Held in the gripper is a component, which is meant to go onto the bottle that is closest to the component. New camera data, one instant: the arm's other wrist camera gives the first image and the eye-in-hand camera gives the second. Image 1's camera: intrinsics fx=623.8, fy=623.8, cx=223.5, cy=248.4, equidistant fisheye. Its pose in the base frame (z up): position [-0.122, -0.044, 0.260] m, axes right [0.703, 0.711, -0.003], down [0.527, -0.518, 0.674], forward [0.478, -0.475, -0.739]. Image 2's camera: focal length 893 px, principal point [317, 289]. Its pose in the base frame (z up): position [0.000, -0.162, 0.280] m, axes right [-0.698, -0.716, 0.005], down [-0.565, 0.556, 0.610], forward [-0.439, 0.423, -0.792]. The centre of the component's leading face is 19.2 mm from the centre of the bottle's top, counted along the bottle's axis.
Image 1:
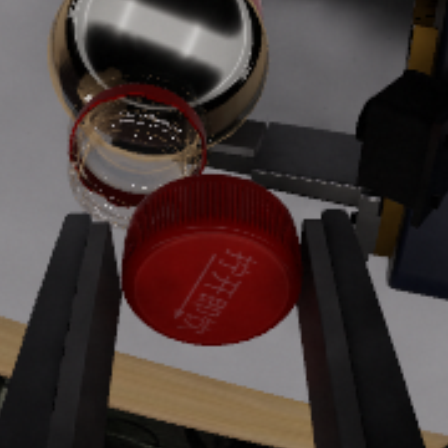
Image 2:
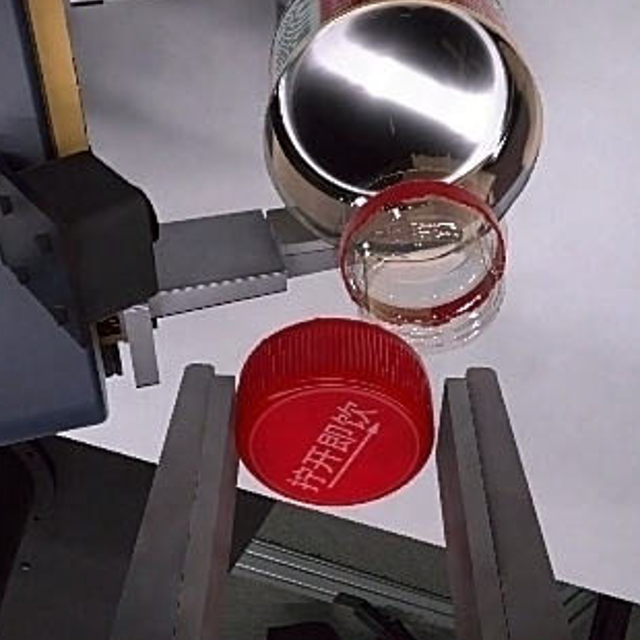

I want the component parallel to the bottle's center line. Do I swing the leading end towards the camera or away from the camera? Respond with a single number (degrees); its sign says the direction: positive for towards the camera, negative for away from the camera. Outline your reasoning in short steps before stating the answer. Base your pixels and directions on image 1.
Leading end at [211, 241]
10 mm back along its center line: [211, 282]
If it were straight, that would be at [210, 282]
The difference has a component of 0.6 px towards the camera
At about 4.34 px/mm, that's 0.6 / 4.34 = 0.1 mm
Its back end leans asin(0.1 / 10) = 1° that way, so its leading end points away from the camera
Answer: 1

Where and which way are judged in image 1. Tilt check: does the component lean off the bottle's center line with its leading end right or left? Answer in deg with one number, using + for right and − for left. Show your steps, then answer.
Leading end at [211, 241]
10 mm back along its center line: [211, 282]
If it were straight, that would be at [210, 282]
The difference has a component of 0.8 px right
At about 6.13 px/mm, that's 0.8 / 6.13 = 0.1 mm
Its back end leans asin(0.1 / 10) = 1° that way, so its leading end points left
Answer: -1

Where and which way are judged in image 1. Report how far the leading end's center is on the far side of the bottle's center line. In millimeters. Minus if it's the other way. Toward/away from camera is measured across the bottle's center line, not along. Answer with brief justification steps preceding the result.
Image 1: leading end at [211, 241], bottle at [130, 185]
Image 2: leading end at [333, 388], bottle at [429, 302]
Let g be the gap along the axis, d the offset away from image 1's camera, and s the offset to the right in image 1
s ≈ 16.3 mm
In image 1 it looks 6.8 mm out along the axis: 0.61 g + 0.79 d - 0.08 s = 6.8
In image 2 it looks 10.9 mm out along the axis: 0.63 g - 0.73 d - 0.27 s = 10.9
Solving: g = 19.1 mm, d = -4.5 mm
Answer: -4.5

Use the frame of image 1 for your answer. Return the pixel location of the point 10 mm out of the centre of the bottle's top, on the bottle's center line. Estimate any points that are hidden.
[124, 217]

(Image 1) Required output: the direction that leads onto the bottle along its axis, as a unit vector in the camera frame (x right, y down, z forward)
[0.00, -0.67, 0.74]

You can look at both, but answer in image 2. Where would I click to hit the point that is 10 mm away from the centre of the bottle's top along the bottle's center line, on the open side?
[435, 340]

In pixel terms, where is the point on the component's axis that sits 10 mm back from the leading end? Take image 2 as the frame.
[334, 436]

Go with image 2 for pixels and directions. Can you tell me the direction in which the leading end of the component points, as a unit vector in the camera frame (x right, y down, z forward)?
[0.01, -0.62, 0.79]

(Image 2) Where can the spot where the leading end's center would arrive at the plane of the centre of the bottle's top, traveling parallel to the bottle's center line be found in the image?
[331, 310]

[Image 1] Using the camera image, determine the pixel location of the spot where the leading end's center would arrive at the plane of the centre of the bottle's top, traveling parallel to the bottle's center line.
[213, 177]

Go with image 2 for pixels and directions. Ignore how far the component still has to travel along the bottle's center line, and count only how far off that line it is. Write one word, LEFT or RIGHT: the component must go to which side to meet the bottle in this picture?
RIGHT
